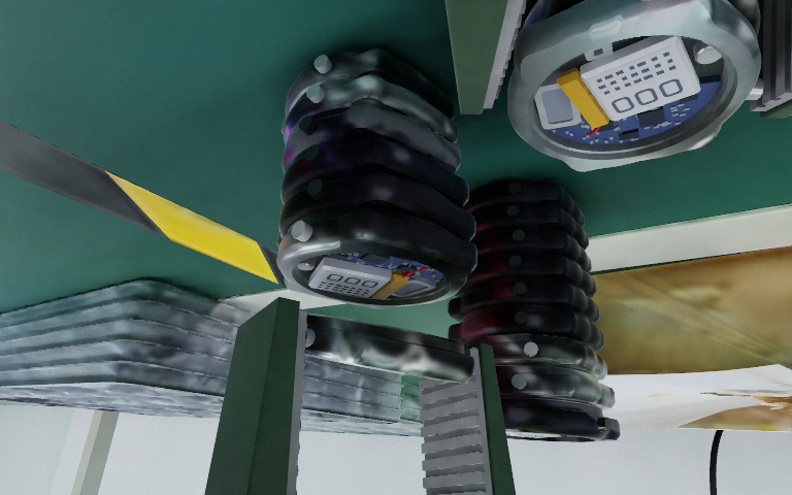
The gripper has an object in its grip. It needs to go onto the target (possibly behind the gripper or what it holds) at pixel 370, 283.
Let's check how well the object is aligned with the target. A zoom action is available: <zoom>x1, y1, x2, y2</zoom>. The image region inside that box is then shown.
<zoom>170, 85, 580, 495</zoom>
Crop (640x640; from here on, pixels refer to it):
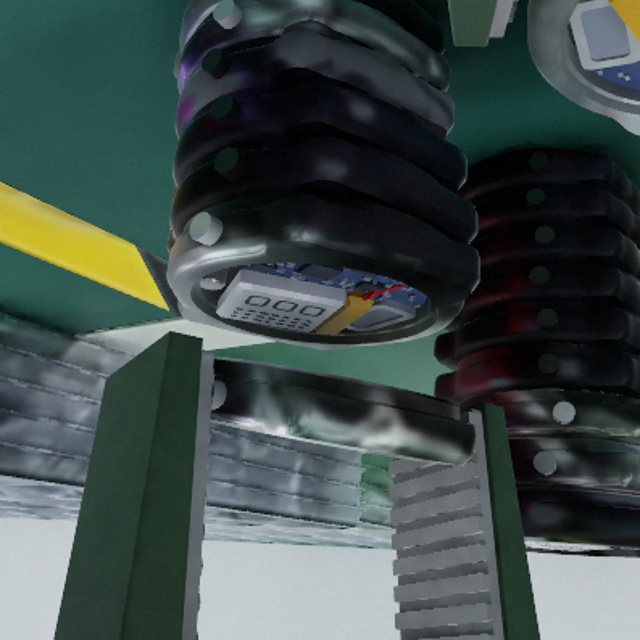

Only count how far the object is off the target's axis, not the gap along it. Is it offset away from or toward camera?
Away

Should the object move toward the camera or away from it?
toward

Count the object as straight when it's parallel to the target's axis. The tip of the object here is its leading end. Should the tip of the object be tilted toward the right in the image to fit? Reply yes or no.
no

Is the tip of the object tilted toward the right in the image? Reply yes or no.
yes

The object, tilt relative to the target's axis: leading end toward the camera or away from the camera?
Toward

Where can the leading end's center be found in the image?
[328, 380]

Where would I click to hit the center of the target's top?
[312, 309]

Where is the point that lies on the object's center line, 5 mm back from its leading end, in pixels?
[323, 411]

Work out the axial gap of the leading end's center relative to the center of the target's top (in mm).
8 mm

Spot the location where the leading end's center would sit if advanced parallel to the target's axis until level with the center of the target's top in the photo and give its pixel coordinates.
[333, 331]

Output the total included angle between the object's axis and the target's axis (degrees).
12 degrees
